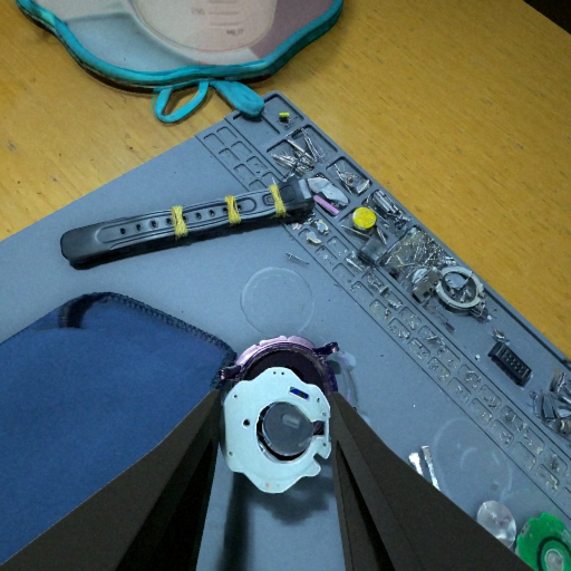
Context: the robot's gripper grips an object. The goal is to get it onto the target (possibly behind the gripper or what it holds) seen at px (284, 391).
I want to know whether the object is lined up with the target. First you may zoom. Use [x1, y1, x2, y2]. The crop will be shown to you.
[140, 340, 370, 570]
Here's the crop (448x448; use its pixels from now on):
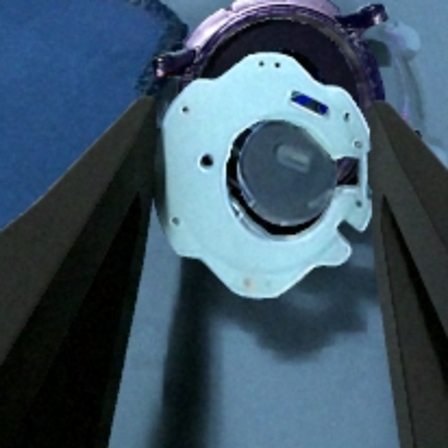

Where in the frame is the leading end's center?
(263, 166)

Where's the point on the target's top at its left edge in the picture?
(199, 99)

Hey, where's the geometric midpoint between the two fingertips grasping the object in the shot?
(263, 126)

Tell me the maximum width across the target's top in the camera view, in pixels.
168 px

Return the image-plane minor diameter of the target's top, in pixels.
157 px

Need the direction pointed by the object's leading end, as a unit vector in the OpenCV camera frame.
[0.01, 0.29, 0.96]

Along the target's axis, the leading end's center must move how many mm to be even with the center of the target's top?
Hard to tell when looking along the axis: roughly 23 to 39 mm. A side view would settle it.

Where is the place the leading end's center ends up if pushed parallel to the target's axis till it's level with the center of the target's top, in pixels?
(247, 151)

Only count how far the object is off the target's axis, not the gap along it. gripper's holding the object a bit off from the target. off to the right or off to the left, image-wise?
to the left

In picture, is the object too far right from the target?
No

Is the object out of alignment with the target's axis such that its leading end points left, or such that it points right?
right

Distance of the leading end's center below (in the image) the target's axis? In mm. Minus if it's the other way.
+11

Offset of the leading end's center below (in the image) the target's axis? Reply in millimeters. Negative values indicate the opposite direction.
+11
